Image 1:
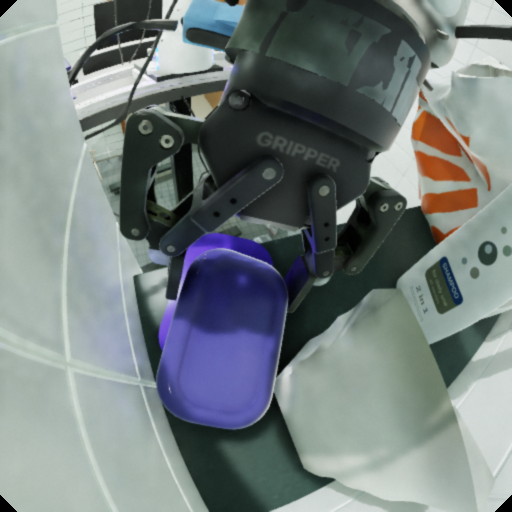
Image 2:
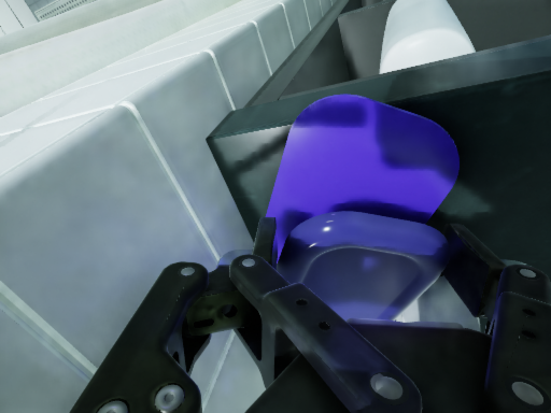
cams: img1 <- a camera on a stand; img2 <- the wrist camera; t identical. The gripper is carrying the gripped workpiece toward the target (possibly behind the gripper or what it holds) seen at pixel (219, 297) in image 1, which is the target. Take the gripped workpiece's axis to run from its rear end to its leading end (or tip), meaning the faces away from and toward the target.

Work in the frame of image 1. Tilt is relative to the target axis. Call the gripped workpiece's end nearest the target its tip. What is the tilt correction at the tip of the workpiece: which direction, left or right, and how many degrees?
Right, 13°
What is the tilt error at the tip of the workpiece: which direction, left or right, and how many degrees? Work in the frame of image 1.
Left, 13°
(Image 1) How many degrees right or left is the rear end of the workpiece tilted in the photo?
13° right.
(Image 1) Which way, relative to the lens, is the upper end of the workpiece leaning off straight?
Toward the lens
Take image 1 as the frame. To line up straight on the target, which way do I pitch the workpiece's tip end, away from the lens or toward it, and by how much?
Toward the lens, 7°
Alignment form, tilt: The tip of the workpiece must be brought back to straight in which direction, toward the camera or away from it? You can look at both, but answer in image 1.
The tip must be brought back 7° toward the camera.
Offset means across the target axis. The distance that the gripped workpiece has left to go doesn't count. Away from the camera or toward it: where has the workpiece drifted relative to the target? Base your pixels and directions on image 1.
Toward it
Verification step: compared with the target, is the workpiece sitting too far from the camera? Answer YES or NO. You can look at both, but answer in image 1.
NO
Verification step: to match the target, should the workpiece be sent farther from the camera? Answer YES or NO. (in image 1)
YES
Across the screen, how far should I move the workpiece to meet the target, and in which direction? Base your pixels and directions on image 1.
6.6 mm to the left
